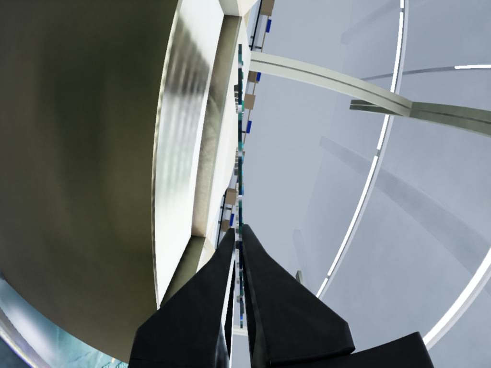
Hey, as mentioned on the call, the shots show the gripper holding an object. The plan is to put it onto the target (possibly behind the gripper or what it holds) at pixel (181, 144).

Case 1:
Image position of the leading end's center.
(235, 180)
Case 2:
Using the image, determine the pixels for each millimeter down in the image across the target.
1.3
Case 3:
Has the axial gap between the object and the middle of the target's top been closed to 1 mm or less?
No
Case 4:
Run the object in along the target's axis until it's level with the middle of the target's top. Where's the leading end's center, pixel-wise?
(172, 169)
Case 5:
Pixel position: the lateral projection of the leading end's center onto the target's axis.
(241, 154)
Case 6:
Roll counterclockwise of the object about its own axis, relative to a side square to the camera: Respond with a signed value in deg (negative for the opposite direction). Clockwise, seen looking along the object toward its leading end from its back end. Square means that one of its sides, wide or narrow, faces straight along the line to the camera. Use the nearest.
13
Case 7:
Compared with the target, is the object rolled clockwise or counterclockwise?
Clockwise
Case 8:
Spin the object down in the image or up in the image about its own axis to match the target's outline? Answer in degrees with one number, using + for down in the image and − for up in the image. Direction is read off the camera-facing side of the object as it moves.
7
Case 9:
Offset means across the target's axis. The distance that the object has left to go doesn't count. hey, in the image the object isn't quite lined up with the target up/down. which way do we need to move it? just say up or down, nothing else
up
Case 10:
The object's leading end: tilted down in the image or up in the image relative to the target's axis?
Down
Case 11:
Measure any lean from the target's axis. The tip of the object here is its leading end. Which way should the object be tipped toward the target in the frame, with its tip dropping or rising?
rising
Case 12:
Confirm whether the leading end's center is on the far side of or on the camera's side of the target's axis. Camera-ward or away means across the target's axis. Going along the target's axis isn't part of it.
Camera's side
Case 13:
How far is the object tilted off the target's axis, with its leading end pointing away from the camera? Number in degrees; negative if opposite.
-1
